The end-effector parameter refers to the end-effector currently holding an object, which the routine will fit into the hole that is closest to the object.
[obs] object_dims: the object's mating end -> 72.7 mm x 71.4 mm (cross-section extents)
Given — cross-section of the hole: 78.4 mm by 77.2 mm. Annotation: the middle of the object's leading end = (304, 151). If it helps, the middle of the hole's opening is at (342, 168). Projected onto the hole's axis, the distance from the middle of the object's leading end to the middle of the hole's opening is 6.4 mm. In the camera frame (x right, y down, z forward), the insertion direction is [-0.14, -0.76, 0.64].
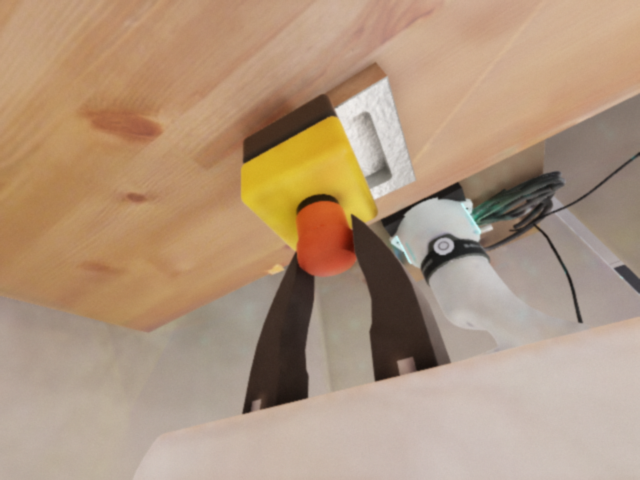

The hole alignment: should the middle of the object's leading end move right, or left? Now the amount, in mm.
27.8 mm right
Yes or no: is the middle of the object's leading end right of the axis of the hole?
no
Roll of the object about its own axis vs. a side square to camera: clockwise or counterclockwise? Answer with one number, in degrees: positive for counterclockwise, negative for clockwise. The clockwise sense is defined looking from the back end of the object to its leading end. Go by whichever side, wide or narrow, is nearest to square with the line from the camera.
19
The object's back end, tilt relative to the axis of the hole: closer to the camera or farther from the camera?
farther
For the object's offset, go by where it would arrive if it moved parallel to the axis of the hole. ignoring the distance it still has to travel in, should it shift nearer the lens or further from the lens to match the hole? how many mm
further from the lens, 31.5 mm
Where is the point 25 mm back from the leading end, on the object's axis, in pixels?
(308, 171)
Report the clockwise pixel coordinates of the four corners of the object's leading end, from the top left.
(241, 139), (325, 90), (357, 162), (289, 194)
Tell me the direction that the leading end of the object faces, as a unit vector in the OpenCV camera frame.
[-0.16, -0.81, 0.57]
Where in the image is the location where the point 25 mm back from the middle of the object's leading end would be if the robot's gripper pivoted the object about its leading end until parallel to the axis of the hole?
(307, 169)
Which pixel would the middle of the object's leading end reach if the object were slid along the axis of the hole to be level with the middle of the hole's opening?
(303, 147)
